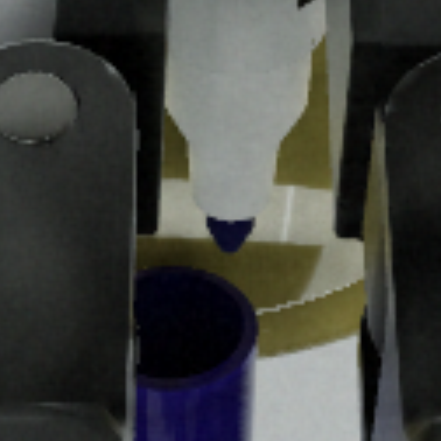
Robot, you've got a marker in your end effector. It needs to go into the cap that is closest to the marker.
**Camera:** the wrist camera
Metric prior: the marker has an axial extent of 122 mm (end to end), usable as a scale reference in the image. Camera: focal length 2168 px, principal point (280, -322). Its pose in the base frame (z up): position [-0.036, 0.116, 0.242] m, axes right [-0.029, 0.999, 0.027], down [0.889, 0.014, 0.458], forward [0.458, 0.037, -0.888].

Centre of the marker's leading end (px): (229, 248)
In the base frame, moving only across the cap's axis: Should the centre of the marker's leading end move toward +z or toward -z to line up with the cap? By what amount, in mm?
+z, 2.4 mm
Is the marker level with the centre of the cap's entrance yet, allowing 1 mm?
No
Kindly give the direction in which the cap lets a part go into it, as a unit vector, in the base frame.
[1.00, 0.00, 0.01]
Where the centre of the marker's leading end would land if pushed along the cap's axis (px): (227, 305)
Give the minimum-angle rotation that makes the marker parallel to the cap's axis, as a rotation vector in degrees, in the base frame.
[0, -7, 0]
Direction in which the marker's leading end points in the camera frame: [-0.04, 0.83, 0.55]
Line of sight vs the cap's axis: 47 degrees
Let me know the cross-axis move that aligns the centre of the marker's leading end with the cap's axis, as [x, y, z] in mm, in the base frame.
[0.0, -5.1, 2.4]
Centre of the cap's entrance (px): (171, 324)
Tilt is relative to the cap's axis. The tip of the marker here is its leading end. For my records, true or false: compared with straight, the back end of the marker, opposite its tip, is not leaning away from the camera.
True
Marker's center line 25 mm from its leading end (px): (237, 42)
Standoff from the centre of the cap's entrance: 6.7 mm
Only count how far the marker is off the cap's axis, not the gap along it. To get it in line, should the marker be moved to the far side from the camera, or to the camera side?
To the camera side, 2.5 mm.
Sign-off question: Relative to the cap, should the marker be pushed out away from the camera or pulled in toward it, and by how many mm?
In toward the camera, 2.5 mm
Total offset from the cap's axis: 5.7 mm
